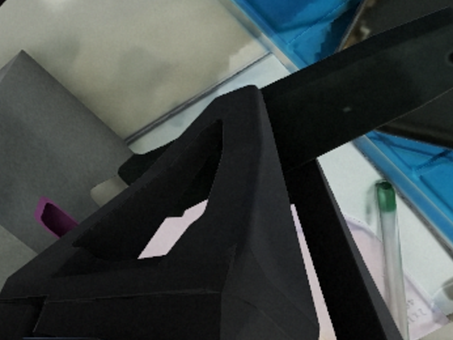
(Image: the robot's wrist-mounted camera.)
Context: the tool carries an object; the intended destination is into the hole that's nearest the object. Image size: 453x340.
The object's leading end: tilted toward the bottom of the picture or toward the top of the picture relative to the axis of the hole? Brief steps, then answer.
Leading end at x=105, y=210
50 mm back along its center line: x=228, y=152
If it were straight, that would be at x=220, y=136
The difference has a component of 17.4 px toward the bottom of the picture
At about 3.45 px/mm, that's 17.4 / 3.45 = 5.0 mm
Its back end leans asin(5.0 / 50) = 6° that way, so its leading end points toward the top of the picture
So: Up
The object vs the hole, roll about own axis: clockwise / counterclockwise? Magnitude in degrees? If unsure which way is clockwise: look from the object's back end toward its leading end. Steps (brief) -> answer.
Across its leading end, its midline runs from x=87, y=194 to x=122, y=227
Matched to the hole, that would run from x=87, y=193 to x=122, y=227
So it's rolled about 2° counterclockwise
So: Counterclockwise, 2°
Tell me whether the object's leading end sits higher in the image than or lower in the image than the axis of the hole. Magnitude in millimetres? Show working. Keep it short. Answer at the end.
Leading end at x=105, y=210, hole at x=72, y=233
Gap along the axis ≈ 15.3 mm
Pushed straight in, it lands at x=75, y=230
Its miss has a component of 1.5 px toward the top of the picture
Scale that way ≈ 2.95 px/mm
Offset = 1.5 / 2.95 = 0.5 mm
So: Higher, 0.5 mm
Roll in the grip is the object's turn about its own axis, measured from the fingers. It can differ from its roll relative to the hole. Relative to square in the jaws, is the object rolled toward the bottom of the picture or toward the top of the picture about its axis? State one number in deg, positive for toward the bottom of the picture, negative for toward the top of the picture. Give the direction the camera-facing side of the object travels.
1
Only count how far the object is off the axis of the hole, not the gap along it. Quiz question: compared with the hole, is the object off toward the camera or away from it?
Away from it
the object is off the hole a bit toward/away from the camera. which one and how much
away, 2.0 mm
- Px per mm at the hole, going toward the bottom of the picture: 3.0
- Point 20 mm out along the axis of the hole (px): x=112, y=208
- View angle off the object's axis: 53°
